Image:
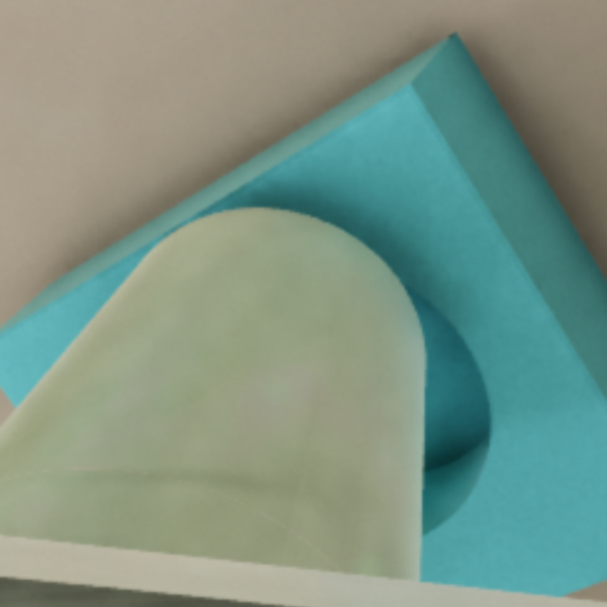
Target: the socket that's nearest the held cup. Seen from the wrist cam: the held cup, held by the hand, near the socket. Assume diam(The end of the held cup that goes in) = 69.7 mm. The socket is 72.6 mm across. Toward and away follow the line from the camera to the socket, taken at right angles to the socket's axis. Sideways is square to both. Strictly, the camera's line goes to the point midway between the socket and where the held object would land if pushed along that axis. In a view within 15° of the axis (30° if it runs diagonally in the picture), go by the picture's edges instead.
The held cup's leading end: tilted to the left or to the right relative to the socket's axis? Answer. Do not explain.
left

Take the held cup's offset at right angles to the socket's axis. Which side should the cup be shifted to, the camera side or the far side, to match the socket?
The far side, 12 mm.

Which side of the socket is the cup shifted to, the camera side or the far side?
The camera side, 12 mm.

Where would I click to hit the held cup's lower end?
(270, 349)

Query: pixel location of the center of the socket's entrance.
(327, 410)

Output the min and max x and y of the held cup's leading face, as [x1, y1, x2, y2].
[122, 205, 424, 479]

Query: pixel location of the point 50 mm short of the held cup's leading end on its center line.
(221, 478)

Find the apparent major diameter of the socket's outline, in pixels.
330 px

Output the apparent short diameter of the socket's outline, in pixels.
278 px

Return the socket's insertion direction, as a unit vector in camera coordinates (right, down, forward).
[0.31, -0.46, 0.84]

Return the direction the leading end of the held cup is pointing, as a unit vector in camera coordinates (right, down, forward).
[0.17, -0.50, 0.85]

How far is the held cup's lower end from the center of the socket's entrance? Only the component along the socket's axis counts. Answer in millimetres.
12 mm

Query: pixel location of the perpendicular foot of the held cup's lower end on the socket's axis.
(312, 435)

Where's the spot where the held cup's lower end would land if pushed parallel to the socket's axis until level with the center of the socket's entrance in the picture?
(288, 327)

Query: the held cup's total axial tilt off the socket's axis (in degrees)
9 degrees
